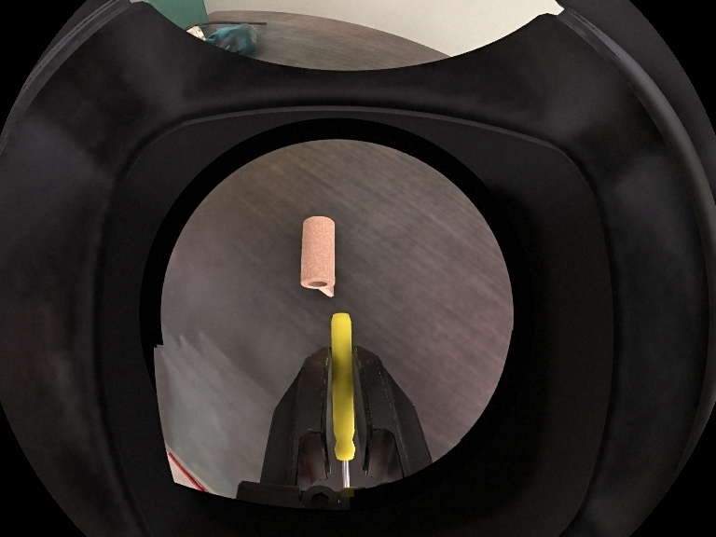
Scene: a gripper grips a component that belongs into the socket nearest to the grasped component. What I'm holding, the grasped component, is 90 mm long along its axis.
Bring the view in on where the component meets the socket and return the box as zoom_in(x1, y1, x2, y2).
zoom_in(260, 230, 420, 390)
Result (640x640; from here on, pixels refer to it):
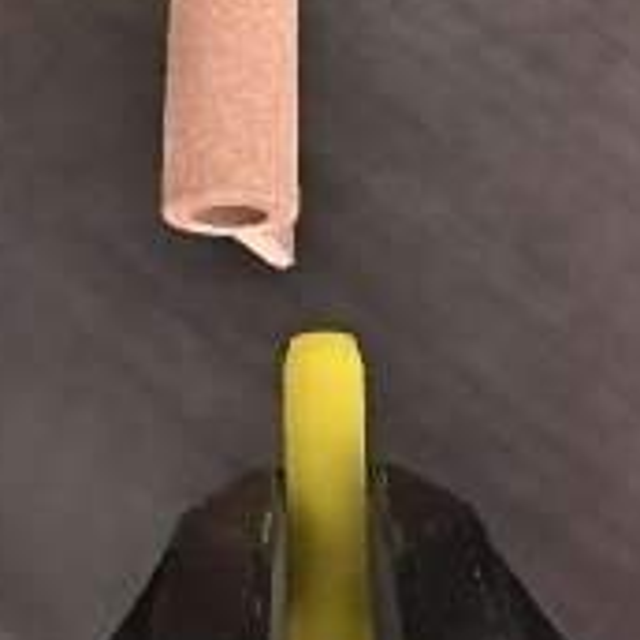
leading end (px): (323, 339)
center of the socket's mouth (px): (230, 216)
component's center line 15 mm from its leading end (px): (325, 477)
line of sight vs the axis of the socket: 73 degrees
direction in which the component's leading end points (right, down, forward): [-0.03, -0.91, 0.41]
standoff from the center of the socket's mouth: 17 mm
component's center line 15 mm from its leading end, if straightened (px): (327, 478)
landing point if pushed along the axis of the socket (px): (319, 192)

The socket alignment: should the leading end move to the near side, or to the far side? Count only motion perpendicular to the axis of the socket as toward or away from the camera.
far side

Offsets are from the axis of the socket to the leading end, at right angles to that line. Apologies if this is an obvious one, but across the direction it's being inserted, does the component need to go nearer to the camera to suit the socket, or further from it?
further

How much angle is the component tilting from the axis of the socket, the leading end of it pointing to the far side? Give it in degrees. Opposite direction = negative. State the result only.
5

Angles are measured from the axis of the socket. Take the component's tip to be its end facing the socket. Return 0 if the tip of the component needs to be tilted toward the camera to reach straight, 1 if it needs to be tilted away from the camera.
0
